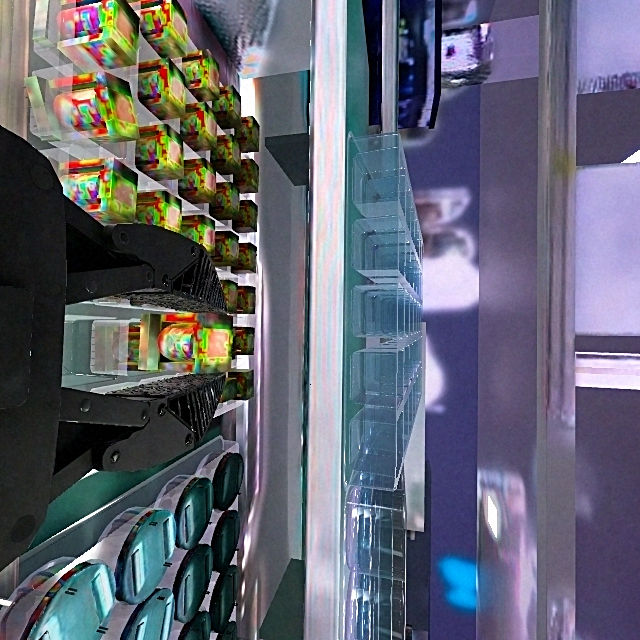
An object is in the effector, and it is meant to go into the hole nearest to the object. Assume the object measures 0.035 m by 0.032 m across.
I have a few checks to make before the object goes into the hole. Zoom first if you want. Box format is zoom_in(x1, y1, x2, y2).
zoom_in(0, 130, 320, 450)
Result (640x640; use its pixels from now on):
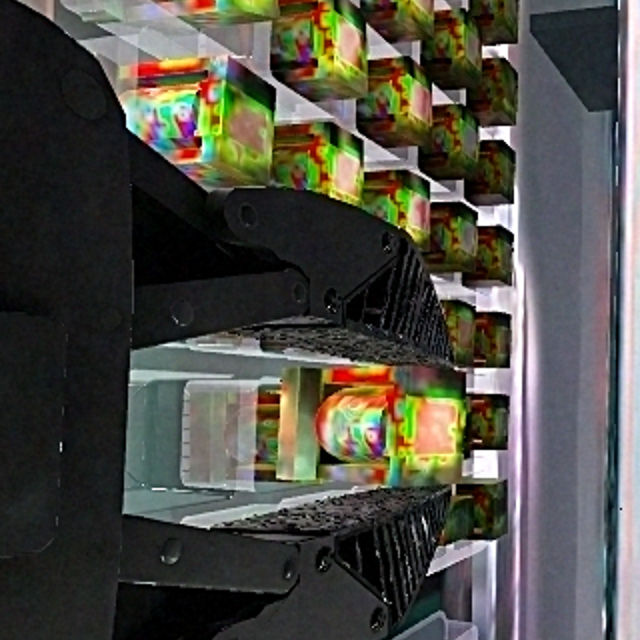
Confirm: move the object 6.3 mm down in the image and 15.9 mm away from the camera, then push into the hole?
No. That move goes the wrong way. Swing the object's tail end 21° away from the camera, pivoting on its leading end. Shift the object 6.3 mm down in the image and 15.9 mm toward the camera. Then push it straight in.
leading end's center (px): (325, 423)
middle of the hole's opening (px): (185, 439)
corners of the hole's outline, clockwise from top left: (124, 369), (239, 375), (235, 498), (118, 517)
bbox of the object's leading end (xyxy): [274, 378, 370, 466]
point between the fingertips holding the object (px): (439, 426)
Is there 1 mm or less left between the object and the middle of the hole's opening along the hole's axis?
no
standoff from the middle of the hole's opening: 36.0 mm
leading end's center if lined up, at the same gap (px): (288, 443)
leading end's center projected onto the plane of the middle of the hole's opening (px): (228, 420)
